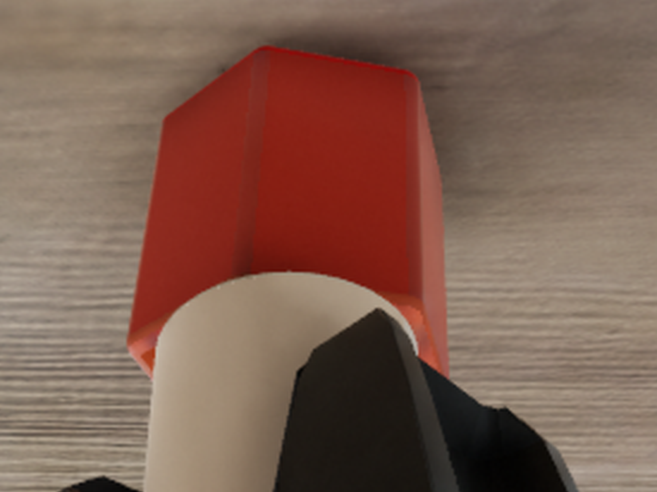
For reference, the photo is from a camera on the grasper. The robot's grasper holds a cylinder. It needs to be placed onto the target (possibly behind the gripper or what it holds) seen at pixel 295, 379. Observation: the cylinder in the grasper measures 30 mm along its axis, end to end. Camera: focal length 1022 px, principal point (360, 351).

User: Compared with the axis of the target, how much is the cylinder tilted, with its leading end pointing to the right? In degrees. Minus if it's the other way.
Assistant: -3
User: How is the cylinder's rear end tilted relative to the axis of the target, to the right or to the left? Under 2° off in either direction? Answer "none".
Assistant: Right
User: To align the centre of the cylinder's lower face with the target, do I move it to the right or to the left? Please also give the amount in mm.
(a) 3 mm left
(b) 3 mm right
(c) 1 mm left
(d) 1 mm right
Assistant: d
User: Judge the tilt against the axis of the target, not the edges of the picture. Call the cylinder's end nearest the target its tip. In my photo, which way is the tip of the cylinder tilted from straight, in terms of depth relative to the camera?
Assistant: Away from the camera
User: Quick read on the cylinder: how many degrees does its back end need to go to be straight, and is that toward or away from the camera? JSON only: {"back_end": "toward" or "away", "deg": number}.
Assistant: {"back_end": "away", "deg": 7}
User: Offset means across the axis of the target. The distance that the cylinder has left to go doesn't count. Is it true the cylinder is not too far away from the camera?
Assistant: Yes
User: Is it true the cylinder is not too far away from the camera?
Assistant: Yes
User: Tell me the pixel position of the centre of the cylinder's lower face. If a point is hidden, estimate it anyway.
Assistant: (287, 358)
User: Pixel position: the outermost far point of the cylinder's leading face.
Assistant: (284, 432)
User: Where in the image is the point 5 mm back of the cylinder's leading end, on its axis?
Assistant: (288, 394)
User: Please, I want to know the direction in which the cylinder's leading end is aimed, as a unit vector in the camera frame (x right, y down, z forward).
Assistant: [-0.06, -0.78, 0.63]
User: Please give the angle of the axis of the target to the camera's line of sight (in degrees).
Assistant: 59
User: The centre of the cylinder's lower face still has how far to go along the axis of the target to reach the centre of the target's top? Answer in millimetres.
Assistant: 7 mm
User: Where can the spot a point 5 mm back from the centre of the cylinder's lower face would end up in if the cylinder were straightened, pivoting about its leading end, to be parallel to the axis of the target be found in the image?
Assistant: (285, 397)
